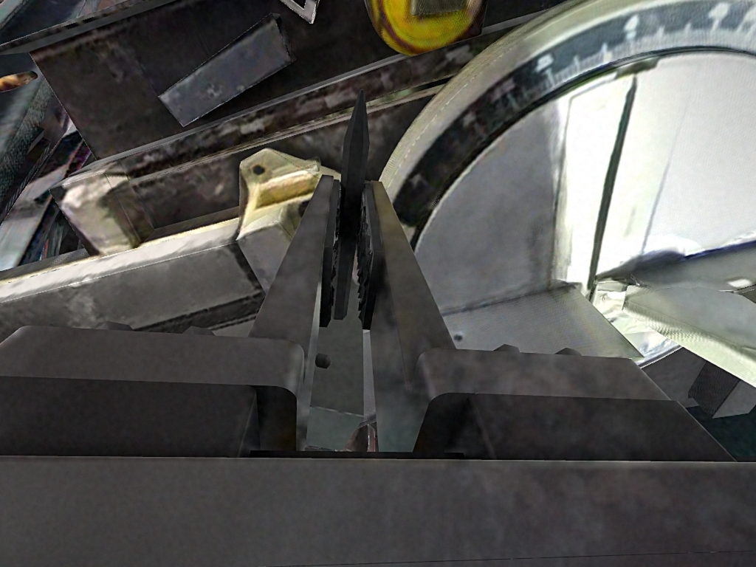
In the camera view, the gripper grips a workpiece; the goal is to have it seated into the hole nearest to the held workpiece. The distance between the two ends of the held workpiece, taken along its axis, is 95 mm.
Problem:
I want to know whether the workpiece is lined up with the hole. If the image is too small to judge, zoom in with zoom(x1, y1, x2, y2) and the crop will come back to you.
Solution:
zoom(270, 260, 410, 400)
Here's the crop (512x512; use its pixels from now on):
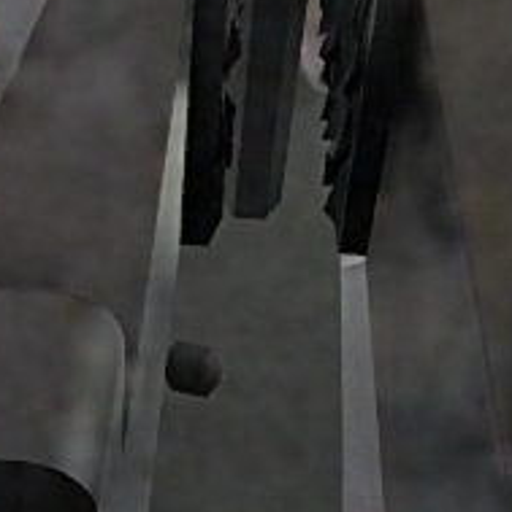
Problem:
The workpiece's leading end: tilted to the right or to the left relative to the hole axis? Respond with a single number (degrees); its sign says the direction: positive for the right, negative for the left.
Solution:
+12
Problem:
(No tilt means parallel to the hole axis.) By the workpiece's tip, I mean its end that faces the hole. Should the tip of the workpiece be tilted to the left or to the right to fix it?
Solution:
The tip should be tilted to the left.
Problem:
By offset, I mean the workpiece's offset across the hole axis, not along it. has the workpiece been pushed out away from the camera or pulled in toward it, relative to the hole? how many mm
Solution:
pushed out away from the camera, 2 mm
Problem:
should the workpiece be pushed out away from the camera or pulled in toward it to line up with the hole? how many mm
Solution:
pulled in toward the camera, 2 mm
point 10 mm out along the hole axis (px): (213, 323)
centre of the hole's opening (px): (191, 368)
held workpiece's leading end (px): (250, 199)
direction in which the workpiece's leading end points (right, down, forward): [-0.15, 0.70, 0.69]
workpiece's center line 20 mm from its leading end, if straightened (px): (305, 83)
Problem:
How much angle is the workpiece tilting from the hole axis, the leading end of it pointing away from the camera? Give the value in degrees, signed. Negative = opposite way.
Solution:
+11
